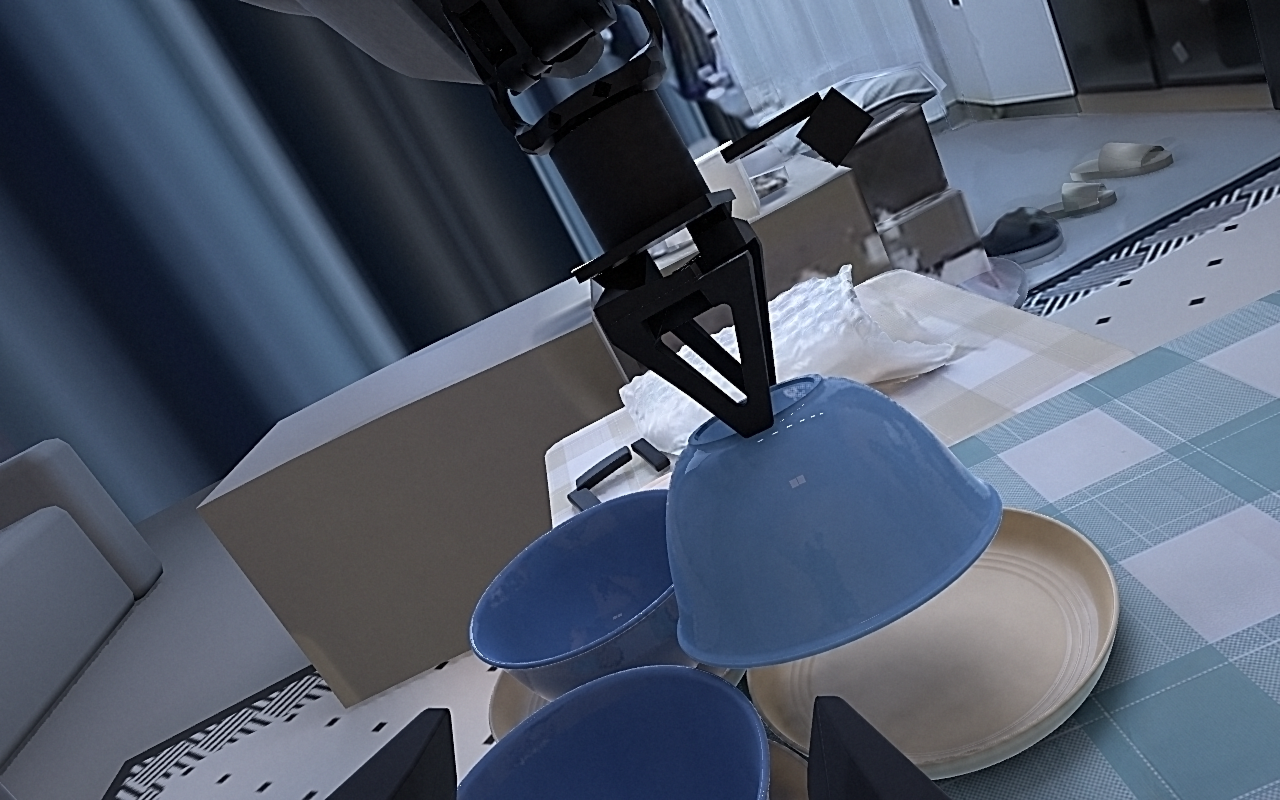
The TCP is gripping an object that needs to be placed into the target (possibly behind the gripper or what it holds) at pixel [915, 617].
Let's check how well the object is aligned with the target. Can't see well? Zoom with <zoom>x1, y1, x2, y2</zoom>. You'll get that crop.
<zoom>580, 100, 1280, 800</zoom>
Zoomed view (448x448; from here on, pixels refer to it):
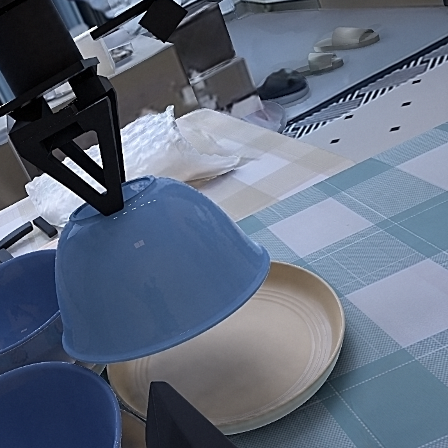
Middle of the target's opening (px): (214, 331)
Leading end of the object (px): (161, 296)
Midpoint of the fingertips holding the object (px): (117, 200)
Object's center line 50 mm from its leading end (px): (132, 240)
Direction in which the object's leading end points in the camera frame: [0.46, 0.88, 0.12]
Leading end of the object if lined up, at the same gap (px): (186, 267)
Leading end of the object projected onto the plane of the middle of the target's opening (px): (192, 361)
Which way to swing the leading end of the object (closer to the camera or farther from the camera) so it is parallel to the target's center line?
Farther
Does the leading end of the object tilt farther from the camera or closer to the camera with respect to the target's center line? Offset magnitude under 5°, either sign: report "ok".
Closer
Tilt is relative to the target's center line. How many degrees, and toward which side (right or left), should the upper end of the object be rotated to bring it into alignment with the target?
2° to the right
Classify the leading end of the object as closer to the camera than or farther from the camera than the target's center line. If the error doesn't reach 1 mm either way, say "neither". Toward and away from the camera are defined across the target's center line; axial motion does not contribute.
Closer
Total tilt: 11°
